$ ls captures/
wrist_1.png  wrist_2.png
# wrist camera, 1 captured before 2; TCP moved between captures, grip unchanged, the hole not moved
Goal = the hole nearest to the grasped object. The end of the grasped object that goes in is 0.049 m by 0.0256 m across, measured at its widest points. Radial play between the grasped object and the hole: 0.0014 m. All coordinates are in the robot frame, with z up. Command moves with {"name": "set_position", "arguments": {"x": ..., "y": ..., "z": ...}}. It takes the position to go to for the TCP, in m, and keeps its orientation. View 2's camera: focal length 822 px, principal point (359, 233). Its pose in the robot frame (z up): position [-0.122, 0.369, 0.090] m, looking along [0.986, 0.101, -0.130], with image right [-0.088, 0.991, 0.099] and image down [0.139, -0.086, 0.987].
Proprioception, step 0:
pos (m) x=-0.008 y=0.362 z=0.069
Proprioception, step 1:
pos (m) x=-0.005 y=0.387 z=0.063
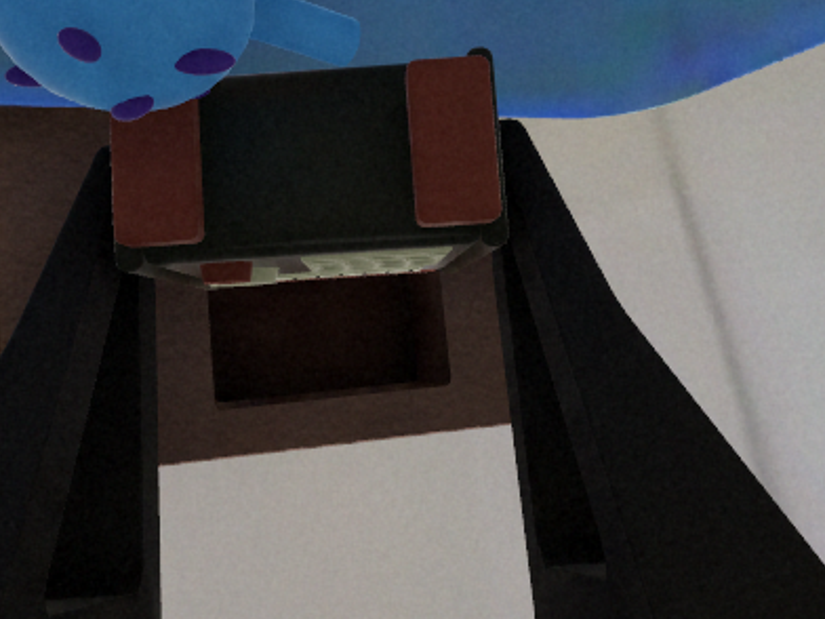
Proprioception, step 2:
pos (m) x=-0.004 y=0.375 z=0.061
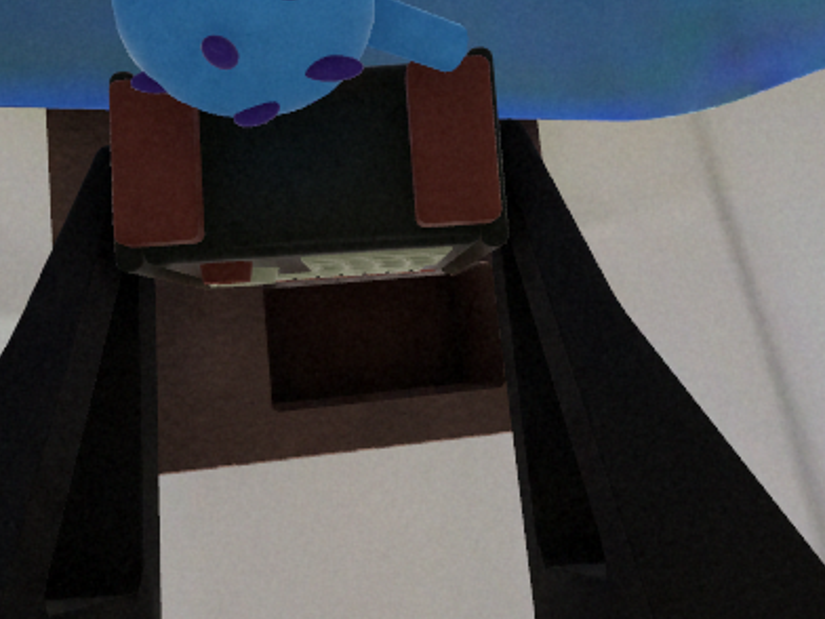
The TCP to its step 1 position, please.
{"name": "set_position", "arguments": {"x": -0.005, "y": 0.387, "z": 0.063}}

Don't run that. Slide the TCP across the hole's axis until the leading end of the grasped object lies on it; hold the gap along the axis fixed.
{"name": "set_position", "arguments": {"x": -0.003, "y": 0.388, "z": 0.084}}
